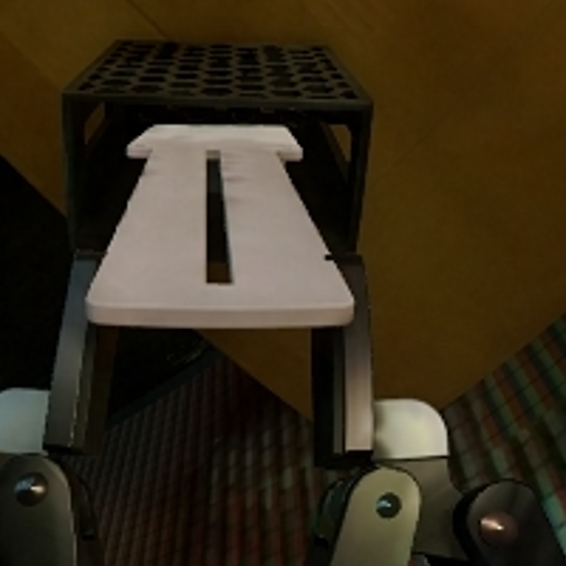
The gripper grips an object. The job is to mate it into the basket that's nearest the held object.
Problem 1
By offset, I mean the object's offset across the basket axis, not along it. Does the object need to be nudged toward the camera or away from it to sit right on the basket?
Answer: Away from it
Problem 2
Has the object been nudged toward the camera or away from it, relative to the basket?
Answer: Toward it
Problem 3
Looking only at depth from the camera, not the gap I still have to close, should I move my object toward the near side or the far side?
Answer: Toward the far side.
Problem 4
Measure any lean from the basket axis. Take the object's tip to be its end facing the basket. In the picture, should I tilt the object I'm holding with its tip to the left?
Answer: No
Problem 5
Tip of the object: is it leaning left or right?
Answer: Left.
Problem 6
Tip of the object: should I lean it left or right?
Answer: Right.
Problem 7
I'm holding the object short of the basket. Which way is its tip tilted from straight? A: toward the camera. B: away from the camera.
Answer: B
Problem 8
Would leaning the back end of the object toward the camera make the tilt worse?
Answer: Yes
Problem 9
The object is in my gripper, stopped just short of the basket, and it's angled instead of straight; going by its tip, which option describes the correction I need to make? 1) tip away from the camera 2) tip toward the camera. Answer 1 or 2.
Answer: 2
